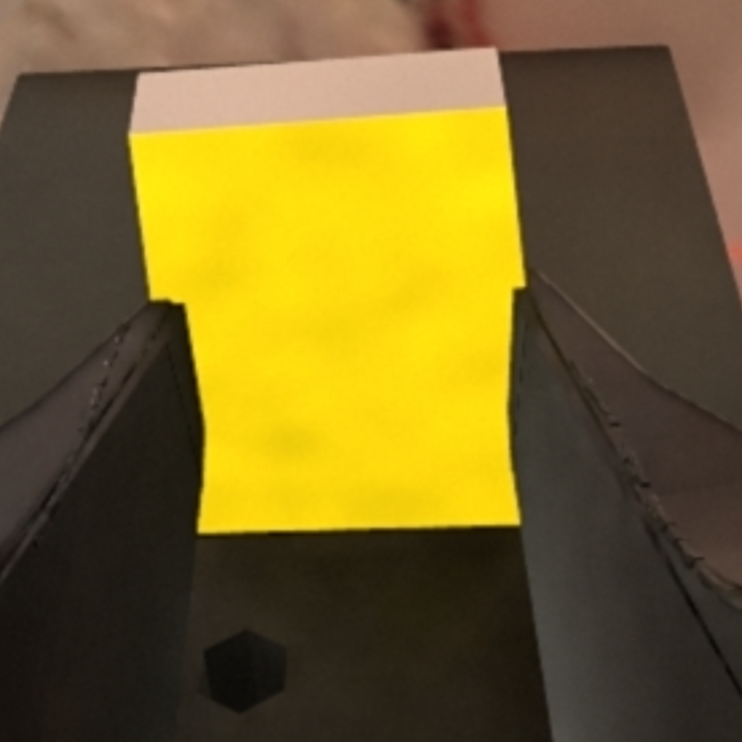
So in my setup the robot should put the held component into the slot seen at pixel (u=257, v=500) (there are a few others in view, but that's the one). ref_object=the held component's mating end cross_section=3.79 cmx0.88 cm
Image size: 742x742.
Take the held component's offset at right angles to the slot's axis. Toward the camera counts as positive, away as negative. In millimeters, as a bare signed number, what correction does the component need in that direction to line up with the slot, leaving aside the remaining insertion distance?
-3.2

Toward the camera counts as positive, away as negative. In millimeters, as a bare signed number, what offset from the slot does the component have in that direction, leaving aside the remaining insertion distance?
3.2

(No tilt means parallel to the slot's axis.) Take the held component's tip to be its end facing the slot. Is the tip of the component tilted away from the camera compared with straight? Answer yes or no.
yes

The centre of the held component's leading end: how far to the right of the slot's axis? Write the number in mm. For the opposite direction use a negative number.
11.4

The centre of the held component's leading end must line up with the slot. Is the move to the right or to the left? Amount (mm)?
left, 11.4 mm

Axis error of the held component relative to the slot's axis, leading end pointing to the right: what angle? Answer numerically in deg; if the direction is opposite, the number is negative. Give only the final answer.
-3.2

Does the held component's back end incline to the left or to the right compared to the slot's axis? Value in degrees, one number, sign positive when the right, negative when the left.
3.2

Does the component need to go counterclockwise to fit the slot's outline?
No

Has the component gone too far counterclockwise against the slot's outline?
Yes

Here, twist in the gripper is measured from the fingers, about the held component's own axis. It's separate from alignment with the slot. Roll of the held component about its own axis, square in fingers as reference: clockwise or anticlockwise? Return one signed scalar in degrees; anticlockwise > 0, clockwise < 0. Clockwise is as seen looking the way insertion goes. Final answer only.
1.1
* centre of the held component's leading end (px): (365, 494)
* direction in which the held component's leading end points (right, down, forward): [-0.01, 0.80, 0.59]
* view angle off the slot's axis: 41.9°
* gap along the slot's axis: 2.3 mm
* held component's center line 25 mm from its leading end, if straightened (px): (350, 316)
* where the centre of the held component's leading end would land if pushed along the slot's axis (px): (367, 509)
